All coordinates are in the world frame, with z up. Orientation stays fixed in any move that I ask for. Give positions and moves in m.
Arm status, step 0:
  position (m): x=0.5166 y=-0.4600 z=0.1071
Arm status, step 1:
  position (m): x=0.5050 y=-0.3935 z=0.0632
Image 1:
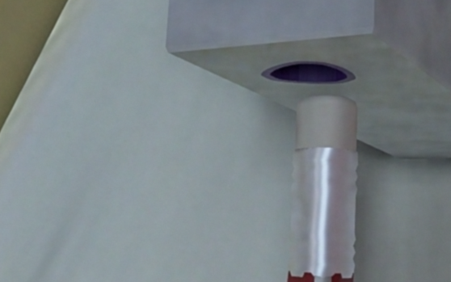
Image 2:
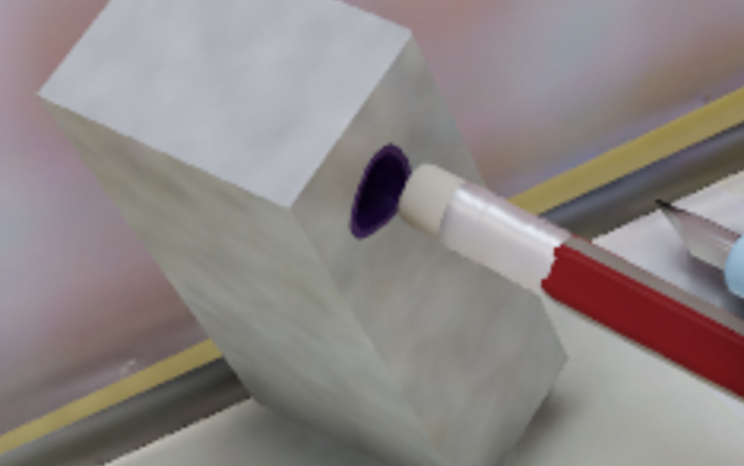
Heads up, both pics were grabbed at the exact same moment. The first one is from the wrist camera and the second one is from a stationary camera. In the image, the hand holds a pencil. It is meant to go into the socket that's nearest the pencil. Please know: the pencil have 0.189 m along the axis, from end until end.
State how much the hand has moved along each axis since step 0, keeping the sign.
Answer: x=-0.0116 y=0.0665 z=-0.0439
